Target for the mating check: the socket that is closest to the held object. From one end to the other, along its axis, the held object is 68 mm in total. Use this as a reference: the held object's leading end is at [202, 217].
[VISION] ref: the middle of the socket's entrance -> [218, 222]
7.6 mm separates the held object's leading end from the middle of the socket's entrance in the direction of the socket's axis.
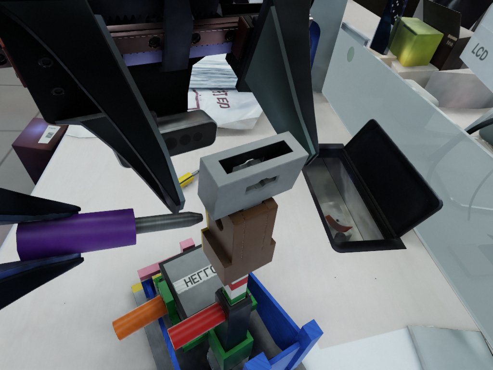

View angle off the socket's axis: 72.4°
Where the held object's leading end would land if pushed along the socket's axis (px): [216, 211]
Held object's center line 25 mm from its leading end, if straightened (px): [149, 238]

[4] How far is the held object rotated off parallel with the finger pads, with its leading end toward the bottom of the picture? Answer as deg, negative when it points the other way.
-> 0.0

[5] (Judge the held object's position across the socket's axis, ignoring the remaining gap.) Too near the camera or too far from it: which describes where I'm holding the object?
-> Too near the camera.

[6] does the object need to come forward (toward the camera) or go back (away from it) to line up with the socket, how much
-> back, 2.9 mm

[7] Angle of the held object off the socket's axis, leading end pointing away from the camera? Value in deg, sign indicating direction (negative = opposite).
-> 3.6

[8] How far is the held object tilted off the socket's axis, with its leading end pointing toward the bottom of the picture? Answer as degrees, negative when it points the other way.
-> 14.0

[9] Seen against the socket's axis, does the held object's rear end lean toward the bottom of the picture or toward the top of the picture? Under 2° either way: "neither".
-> Up
